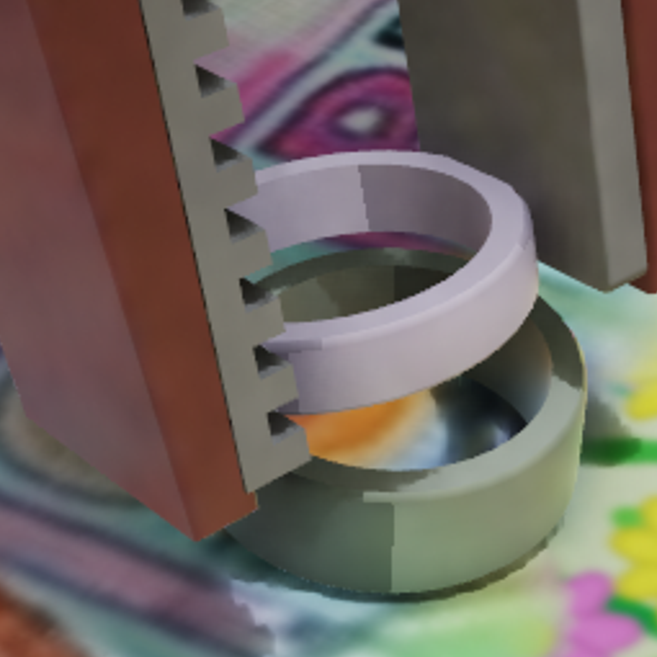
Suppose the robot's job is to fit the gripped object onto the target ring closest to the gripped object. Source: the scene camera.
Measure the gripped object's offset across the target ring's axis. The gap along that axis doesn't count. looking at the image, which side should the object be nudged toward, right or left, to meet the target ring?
right

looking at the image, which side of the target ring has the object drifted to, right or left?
left

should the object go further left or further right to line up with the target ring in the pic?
further right

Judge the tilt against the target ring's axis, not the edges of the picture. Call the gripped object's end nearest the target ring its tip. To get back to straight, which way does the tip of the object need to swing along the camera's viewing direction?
Away from the camera

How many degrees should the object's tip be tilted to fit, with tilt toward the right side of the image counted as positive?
-11°

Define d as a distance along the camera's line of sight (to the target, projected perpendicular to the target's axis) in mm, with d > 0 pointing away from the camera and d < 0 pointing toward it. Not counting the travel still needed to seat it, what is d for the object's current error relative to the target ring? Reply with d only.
-2.2
